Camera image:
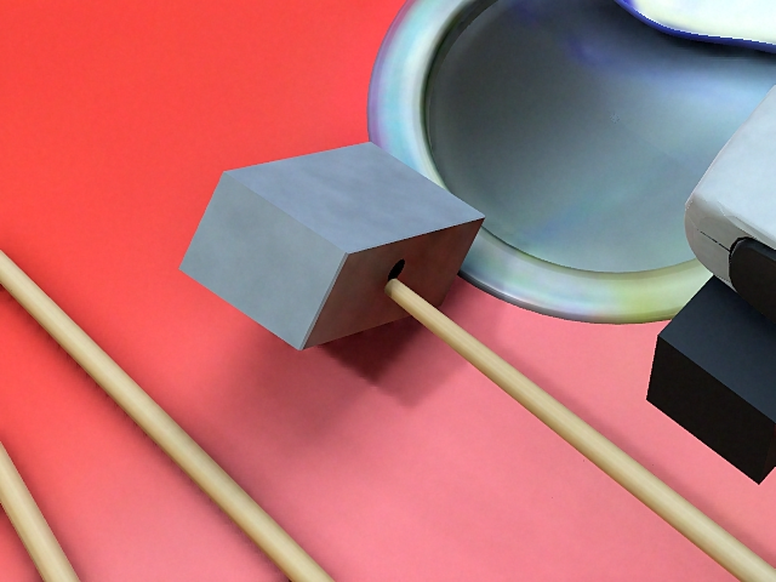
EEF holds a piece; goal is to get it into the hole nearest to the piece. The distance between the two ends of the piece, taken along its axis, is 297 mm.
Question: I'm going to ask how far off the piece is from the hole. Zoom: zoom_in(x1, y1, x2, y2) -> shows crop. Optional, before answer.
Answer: zoom_in(330, 190, 530, 390)
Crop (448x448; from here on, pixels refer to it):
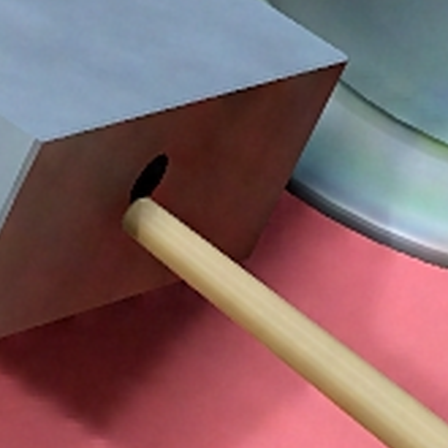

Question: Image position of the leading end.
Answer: (131, 210)

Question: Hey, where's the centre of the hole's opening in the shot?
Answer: (148, 180)

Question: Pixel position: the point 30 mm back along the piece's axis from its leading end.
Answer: (354, 386)

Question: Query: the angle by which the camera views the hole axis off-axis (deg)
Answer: 71 degrees

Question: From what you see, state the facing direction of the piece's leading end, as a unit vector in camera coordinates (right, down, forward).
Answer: [-0.76, -0.60, 0.27]

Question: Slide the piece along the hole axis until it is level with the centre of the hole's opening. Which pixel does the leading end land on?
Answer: (114, 199)

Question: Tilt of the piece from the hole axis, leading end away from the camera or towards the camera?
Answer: Towards

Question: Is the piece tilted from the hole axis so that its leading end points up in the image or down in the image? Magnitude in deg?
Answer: Up, 5 degrees

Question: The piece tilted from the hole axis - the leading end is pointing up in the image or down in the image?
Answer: Up

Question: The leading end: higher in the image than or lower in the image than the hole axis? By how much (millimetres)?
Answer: Lower, 4 mm

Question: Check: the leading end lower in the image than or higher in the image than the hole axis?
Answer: Lower

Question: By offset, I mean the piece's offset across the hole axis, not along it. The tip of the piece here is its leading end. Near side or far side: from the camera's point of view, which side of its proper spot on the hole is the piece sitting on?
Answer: Near side
